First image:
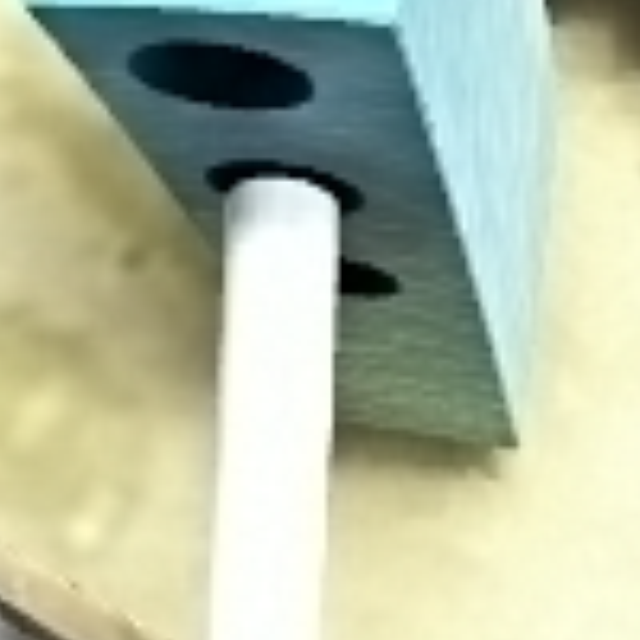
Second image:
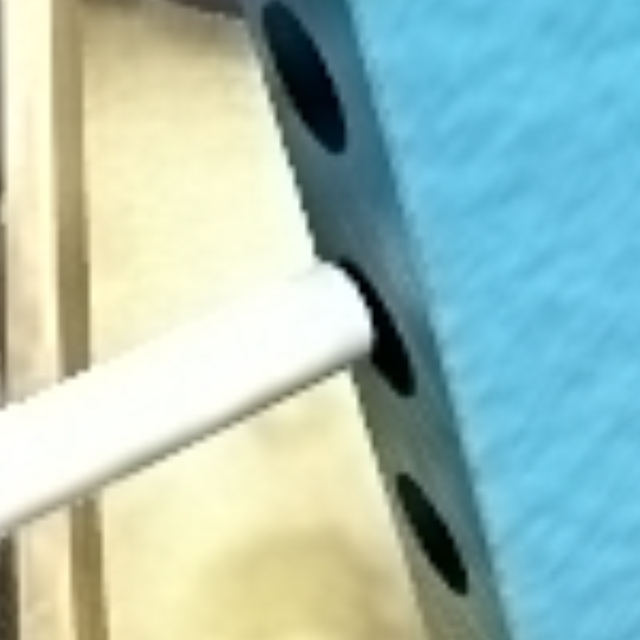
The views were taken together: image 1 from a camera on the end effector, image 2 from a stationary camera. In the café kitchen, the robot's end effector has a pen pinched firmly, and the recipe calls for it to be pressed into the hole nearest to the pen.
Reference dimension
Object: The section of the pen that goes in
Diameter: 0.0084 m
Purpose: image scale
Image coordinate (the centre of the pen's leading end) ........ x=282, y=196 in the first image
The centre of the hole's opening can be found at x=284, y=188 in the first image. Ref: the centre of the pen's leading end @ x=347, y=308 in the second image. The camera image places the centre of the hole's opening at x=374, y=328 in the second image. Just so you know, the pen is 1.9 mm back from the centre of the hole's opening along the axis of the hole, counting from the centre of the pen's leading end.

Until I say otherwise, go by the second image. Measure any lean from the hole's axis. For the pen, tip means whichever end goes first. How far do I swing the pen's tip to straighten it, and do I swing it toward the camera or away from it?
7°, toward the camera
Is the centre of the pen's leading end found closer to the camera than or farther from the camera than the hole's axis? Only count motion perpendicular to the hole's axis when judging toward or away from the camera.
closer
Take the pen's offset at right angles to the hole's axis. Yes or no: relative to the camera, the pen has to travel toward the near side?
No
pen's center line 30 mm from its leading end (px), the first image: x=265, y=548
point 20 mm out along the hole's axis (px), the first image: x=256, y=415
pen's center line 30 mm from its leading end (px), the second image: x=1, y=473
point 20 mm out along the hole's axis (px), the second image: x=150, y=439
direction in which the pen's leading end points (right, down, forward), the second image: [0.86, -0.36, 0.35]
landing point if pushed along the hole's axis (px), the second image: x=368, y=298
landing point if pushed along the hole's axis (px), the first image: x=285, y=175
